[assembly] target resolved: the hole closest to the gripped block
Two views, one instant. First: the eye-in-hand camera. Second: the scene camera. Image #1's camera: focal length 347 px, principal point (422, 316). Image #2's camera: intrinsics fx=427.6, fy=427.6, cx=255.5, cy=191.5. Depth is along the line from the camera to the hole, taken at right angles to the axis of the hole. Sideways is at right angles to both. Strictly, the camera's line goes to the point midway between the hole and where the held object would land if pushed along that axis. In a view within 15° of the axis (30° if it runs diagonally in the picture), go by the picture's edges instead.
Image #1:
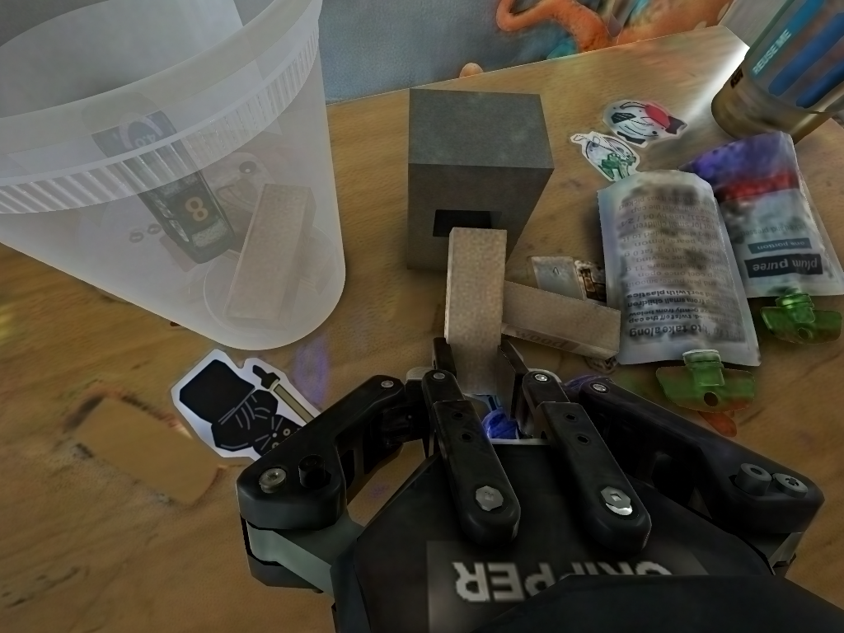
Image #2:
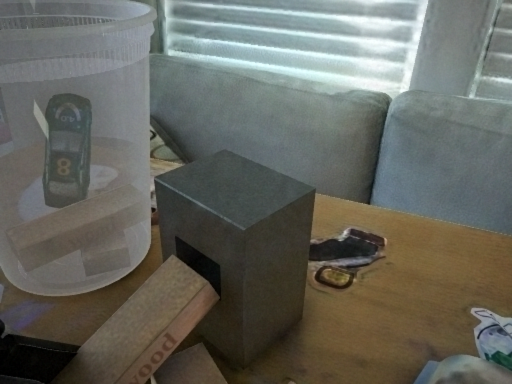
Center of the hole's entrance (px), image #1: (465, 224)
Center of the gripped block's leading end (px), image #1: (477, 231)
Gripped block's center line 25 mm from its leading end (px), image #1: (474, 284)
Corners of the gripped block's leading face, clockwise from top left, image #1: (452, 226), (507, 229), (499, 235), (449, 233)
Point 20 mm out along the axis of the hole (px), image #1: (468, 260)
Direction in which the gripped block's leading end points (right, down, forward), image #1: [0.05, -1.00, -0.04]
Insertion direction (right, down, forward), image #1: [0.00, -0.92, 0.39]
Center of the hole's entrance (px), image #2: (197, 267)
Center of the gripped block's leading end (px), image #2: (196, 275)
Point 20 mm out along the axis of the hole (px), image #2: (160, 289)
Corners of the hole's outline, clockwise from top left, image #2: (174, 234), (220, 265), (221, 301), (177, 269)
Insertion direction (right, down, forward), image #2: [0.68, -0.35, 0.64]
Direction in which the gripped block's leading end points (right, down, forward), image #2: [0.65, -0.68, 0.35]
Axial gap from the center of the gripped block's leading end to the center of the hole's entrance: 4.7 mm
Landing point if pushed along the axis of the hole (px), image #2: (204, 270)
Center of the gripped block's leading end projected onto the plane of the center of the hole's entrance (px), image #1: (476, 223)

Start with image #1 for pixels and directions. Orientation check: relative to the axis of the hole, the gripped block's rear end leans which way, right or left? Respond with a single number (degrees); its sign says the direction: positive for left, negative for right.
7

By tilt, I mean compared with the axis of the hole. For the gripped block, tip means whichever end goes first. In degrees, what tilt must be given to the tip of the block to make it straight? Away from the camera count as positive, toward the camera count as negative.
+24°

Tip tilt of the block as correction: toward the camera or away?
As correction, the tip should be tilted 24° away from the camera.

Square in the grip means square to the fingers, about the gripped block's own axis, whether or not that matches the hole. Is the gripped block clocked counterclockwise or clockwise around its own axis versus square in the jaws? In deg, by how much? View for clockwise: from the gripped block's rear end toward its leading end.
0 degrees

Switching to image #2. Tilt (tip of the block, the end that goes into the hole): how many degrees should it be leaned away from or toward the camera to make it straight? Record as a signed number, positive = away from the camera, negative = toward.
20°
